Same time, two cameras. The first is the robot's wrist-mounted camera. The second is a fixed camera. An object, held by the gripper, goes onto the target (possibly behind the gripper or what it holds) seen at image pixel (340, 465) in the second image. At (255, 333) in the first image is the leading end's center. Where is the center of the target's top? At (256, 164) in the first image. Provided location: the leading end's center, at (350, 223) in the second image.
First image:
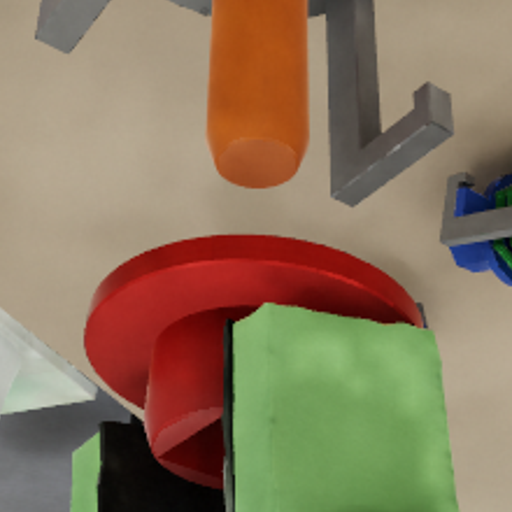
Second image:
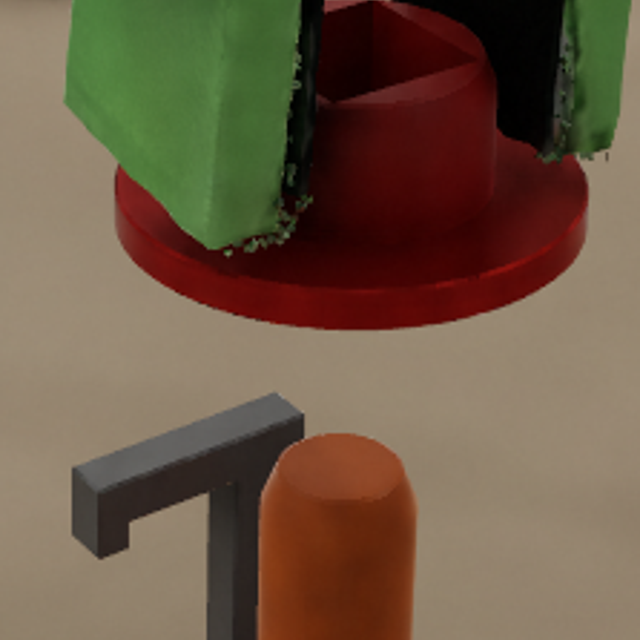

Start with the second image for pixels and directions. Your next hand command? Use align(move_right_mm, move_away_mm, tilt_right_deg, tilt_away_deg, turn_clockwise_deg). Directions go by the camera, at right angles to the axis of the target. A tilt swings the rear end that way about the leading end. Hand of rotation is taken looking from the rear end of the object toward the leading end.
align(-0.2, 0.3, 1, -5, 0)
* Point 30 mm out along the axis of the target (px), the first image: (252, 369)
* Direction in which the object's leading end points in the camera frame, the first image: [0.04, -0.83, 0.55]
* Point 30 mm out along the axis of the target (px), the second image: (349, 171)
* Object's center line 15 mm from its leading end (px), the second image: (353, 61)
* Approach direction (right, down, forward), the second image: [-0.03, 0.81, 0.59]
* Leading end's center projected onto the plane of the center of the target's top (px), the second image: (342, 467)
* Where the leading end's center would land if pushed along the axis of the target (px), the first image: (258, 166)
